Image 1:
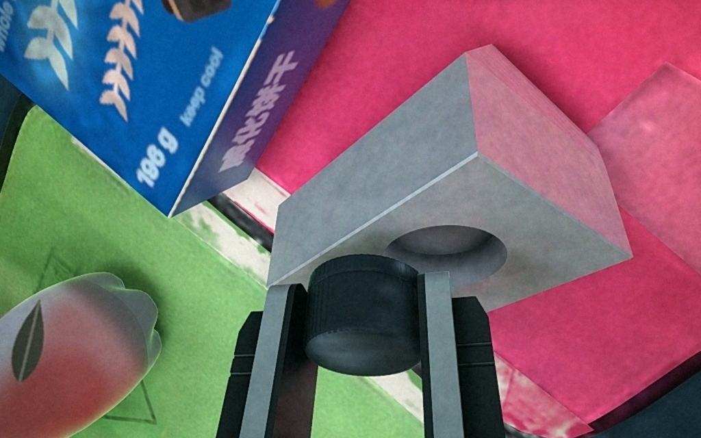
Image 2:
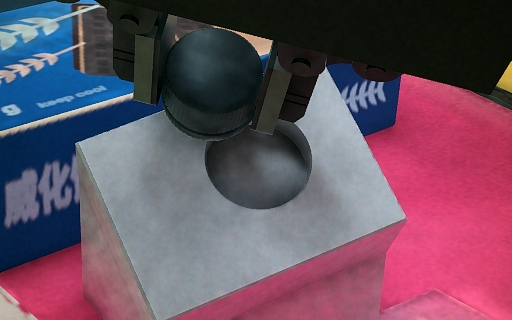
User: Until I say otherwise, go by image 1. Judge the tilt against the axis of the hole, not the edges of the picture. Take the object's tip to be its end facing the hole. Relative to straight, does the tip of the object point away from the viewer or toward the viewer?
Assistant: away
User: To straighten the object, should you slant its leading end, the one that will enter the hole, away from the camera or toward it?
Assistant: toward
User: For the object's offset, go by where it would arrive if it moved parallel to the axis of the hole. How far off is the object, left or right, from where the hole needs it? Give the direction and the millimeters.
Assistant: 19.3 mm left
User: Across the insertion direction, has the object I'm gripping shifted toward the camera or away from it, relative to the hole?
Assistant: It has shifted toward the camera.
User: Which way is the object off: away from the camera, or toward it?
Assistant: toward
